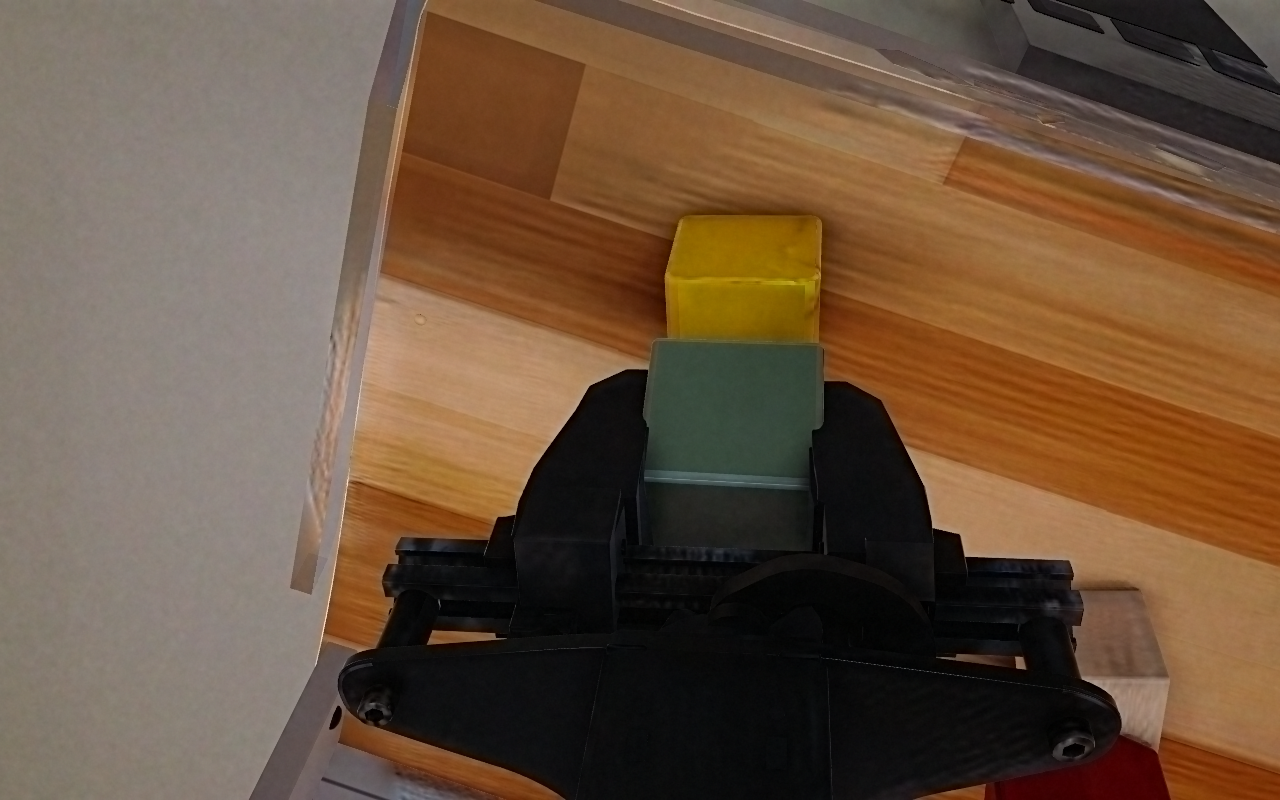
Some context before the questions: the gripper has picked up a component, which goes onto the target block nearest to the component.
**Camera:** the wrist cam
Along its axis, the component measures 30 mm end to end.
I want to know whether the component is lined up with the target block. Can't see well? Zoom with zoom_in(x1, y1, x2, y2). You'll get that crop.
zoom_in(530, 230, 890, 590)
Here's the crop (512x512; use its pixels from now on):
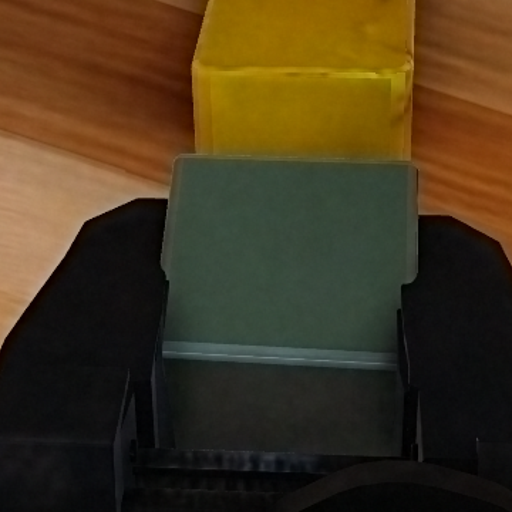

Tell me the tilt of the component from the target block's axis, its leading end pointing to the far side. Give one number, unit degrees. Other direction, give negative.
-18

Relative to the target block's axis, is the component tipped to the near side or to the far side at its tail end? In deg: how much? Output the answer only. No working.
18 degrees to the far side

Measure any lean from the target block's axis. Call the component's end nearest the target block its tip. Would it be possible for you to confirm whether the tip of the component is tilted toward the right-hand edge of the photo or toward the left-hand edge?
It is tilted toward the left-hand edge.

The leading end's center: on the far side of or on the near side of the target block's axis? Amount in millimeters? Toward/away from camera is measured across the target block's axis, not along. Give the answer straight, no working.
0.1 mm to the far side

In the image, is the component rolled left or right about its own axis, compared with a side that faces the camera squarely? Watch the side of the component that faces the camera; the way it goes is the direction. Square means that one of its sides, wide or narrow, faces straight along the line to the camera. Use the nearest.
left

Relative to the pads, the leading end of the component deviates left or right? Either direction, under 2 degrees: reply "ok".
ok

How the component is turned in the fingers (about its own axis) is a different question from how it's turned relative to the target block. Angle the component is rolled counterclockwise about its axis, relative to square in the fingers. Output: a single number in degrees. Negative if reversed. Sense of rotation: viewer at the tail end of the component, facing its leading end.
-1

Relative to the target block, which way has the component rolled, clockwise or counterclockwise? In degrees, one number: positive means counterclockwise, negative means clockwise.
-2

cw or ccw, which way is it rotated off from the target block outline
cw
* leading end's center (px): [295, 228]
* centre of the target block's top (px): [301, 167]
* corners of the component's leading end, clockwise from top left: [174, 146], [419, 156], [405, 303], [185, 292]
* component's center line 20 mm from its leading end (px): [285, 357]
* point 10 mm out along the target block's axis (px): [296, 207]
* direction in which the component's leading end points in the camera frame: [0.11, -0.78, 0.62]
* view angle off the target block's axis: 31 degrees
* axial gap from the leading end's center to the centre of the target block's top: 14.8 mm
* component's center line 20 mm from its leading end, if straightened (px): [283, 321]
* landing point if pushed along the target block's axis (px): [303, 169]
